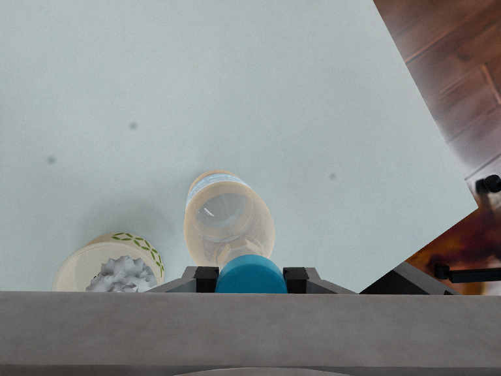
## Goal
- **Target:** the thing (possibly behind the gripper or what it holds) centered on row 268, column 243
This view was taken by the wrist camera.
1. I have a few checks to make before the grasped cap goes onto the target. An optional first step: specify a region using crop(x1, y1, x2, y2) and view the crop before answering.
crop(190, 210, 330, 350)
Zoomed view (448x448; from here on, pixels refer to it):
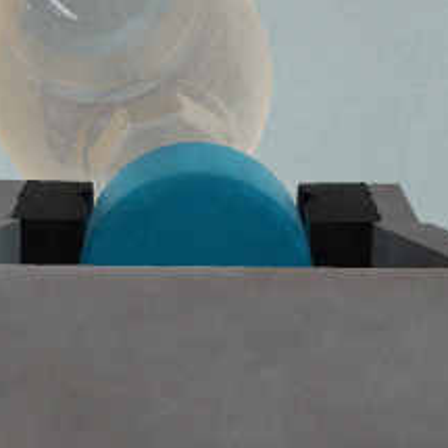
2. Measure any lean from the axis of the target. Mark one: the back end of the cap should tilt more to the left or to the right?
right
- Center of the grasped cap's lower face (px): (194, 244)
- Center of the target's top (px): (170, 187)
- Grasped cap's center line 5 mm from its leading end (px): (195, 259)
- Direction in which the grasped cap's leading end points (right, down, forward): [-0.01, -0.12, 0.99]
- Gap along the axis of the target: 22 mm
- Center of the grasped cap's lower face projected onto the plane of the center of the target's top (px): (173, 186)
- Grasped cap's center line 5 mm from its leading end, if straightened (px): (200, 259)
